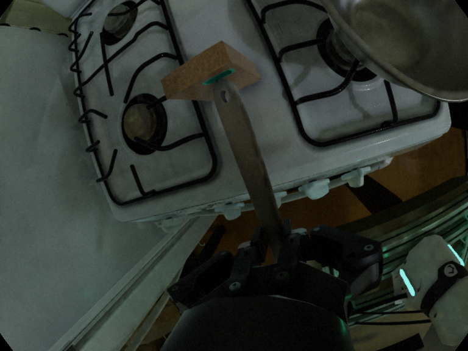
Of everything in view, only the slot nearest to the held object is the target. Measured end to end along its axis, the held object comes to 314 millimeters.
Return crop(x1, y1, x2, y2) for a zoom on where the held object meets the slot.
crop(170, 30, 300, 160)
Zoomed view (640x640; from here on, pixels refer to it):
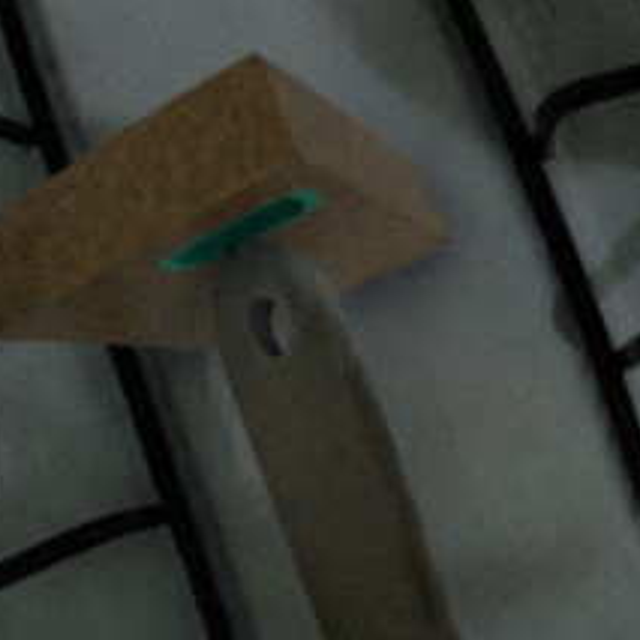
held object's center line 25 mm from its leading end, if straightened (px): (297,373)
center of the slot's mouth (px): (240,232)
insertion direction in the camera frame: [-0.34, -0.93, -0.16]
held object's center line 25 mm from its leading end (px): (296,373)
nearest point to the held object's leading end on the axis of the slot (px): (242,239)
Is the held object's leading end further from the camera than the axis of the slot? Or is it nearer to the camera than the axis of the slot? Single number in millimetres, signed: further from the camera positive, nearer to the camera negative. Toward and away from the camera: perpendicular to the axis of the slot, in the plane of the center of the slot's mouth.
5.0
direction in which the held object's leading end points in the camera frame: [-0.33, -0.93, -0.14]
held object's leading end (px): (248,246)
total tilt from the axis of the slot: 1°
